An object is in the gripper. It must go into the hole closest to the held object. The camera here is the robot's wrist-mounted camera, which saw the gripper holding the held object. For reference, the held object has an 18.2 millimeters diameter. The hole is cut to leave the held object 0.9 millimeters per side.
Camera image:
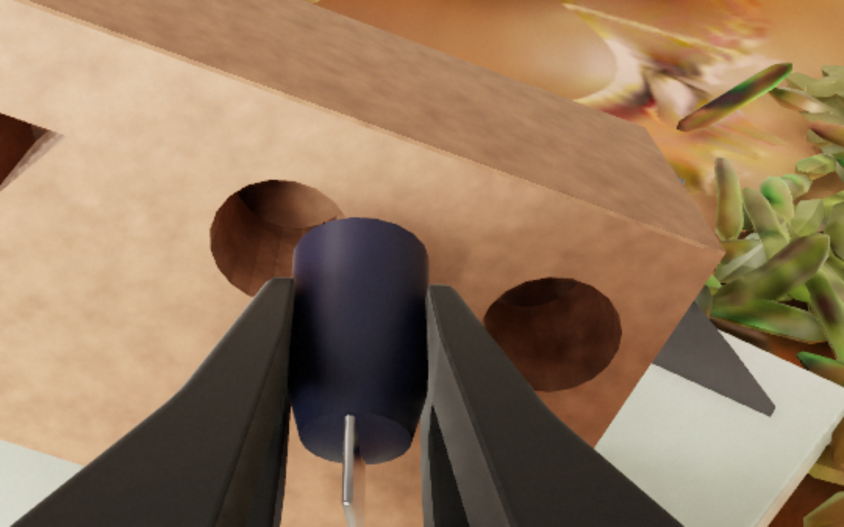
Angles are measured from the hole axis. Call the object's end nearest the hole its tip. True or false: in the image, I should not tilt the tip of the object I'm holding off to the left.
True
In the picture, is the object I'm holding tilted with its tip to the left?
Yes
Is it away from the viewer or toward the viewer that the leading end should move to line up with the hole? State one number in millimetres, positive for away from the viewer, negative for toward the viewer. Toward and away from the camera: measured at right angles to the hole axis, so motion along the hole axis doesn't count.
+1.1
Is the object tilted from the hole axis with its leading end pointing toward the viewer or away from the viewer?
Toward
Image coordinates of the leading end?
(360, 261)
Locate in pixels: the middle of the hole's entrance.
(281, 243)
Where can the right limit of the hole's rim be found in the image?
(353, 252)
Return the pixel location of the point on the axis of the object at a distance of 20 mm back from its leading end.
(356, 394)
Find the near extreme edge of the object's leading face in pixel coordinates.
(368, 217)
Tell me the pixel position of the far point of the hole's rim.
(275, 303)
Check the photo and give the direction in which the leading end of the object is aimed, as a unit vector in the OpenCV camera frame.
[0.06, -0.72, 0.70]
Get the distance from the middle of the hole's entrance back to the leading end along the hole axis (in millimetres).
3.8
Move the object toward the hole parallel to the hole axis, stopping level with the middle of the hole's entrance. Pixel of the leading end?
(361, 246)
